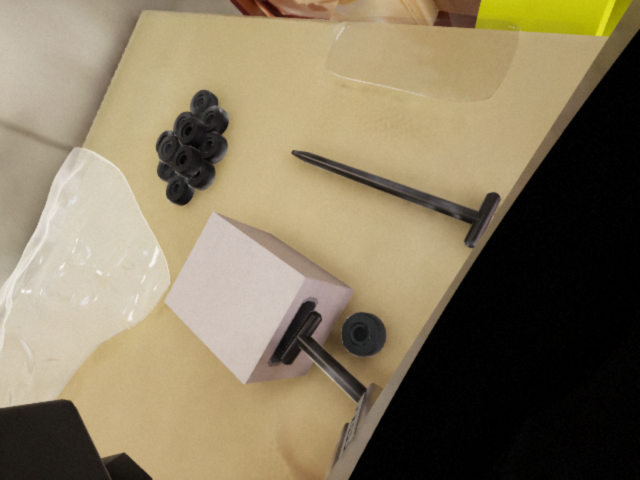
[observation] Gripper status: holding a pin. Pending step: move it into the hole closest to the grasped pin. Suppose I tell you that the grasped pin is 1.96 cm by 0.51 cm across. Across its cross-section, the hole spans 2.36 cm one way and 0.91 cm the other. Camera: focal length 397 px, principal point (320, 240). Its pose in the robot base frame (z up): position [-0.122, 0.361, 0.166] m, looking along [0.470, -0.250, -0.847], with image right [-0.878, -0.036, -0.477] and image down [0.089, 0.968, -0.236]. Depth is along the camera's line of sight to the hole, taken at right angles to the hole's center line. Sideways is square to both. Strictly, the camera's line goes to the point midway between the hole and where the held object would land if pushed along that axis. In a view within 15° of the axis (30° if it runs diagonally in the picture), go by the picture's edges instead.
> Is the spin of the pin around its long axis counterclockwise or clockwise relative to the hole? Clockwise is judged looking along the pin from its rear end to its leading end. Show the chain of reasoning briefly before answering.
Across its leading end, its midline runs from (279, 358) to (313, 308)
Matched to the hole, that would run from (281, 358) to (311, 308)
So it's rolled about 6° clockwise
=> Clockwise
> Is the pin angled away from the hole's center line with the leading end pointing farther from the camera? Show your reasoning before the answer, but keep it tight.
Leading end at (296, 333)
20 mm back along its center line: (338, 373)
If it were straight, that would be at (342, 371)
The difference has a component of 2.4 px closer to the camera
At about 1.13 px/mm, that's 2.4 / 1.13 = 2.1 mm
Its rear end leans asin(2.1 / 20) = 6° that way, so its leading end points farther from the camera
=> Yes
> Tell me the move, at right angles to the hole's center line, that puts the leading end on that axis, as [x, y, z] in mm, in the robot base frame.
[0.1, 0.2, 0.3]
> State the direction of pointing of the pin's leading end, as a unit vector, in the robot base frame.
[0.82, -0.55, -0.12]
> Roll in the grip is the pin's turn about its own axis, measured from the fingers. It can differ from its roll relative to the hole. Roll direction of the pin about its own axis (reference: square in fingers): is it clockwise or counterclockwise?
Clockwise
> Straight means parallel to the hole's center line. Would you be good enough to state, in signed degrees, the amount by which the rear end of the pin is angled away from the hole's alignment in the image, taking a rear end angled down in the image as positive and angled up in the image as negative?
+3°
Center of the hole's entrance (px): (293, 332)
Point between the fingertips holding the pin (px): (396, 434)
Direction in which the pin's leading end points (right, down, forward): [-0.65, -0.44, 0.63]
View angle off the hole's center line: 63°
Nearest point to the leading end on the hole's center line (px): (295, 334)
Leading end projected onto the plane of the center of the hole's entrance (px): (294, 331)
